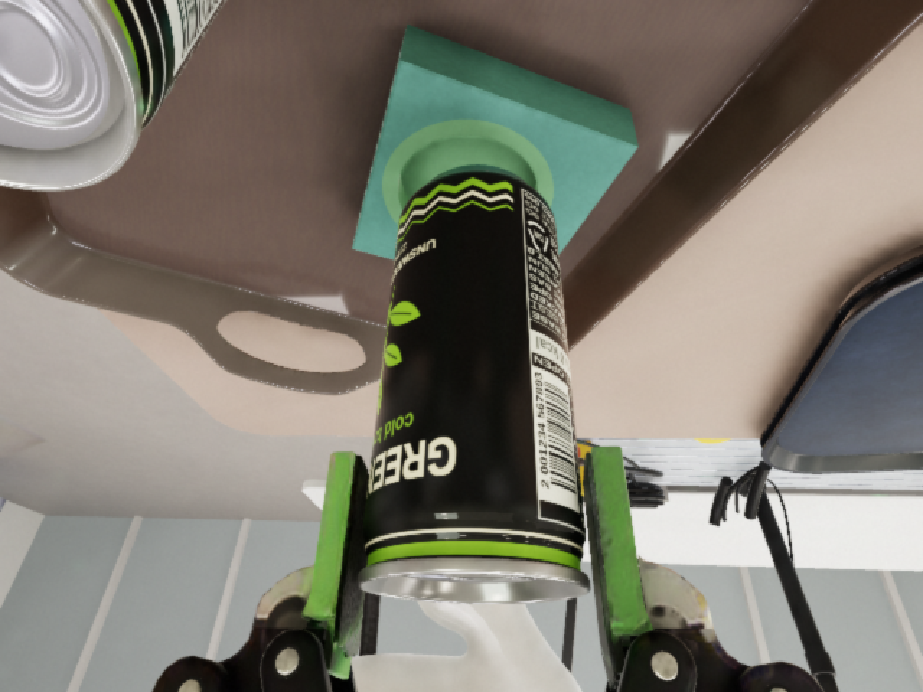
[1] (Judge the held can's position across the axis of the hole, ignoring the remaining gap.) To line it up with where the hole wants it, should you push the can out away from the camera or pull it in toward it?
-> Push out

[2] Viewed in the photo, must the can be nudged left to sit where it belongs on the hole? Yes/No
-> Yes

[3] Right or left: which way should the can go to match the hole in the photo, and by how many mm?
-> Left, 4 mm

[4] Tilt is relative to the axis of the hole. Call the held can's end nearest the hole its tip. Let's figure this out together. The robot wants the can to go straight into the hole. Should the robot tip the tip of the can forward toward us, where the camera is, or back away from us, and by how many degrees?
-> Back away from us, 2 degrees.
